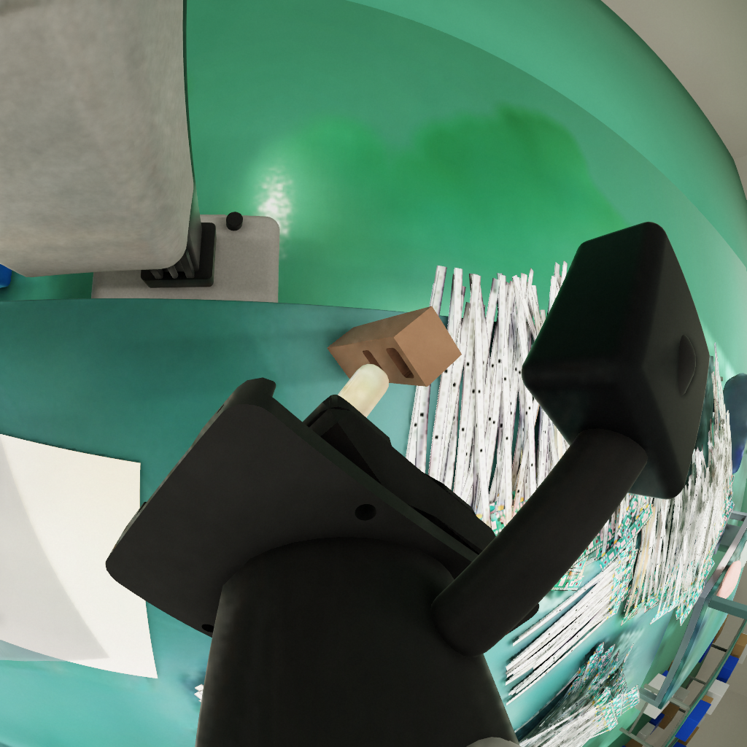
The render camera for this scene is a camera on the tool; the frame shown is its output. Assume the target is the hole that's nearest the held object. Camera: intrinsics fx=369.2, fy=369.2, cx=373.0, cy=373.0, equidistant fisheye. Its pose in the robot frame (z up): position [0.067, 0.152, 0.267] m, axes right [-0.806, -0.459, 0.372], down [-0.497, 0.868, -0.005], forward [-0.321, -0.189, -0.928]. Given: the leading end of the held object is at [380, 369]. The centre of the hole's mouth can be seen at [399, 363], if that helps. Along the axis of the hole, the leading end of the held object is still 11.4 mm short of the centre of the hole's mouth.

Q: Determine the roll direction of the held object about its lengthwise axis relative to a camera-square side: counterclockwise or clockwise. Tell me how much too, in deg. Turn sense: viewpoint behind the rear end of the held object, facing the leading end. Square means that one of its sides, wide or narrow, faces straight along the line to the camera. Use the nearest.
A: clockwise, 6°
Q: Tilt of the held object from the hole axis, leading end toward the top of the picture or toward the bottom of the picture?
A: up
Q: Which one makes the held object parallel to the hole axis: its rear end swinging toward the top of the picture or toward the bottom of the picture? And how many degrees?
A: up, 11°
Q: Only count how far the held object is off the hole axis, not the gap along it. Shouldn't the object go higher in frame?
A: No
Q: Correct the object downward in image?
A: Yes
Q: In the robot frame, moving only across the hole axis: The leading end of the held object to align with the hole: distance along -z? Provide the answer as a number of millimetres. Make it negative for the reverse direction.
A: 3
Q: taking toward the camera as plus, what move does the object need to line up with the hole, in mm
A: -4 mm
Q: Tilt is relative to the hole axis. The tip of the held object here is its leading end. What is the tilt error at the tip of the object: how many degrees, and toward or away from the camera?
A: 3° toward the camera
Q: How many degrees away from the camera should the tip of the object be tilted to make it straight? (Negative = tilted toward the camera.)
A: 3°
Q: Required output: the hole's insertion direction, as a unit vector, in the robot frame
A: [-0.38, -0.93, 0.00]
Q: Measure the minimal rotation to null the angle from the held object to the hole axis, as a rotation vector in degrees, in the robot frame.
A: [0, 0, -12]
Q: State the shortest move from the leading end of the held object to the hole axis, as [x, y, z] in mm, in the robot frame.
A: [-4.3, 1.7, -2.6]
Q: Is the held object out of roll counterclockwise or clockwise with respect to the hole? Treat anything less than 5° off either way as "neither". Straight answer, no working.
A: counterclockwise
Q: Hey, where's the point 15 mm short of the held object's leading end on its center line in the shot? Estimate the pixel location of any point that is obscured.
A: [360, 394]
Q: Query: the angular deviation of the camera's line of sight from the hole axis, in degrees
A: 69°
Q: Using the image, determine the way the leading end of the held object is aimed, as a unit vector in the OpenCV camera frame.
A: [0.60, -0.76, 0.24]
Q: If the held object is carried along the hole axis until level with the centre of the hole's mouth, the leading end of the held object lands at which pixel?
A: [397, 355]
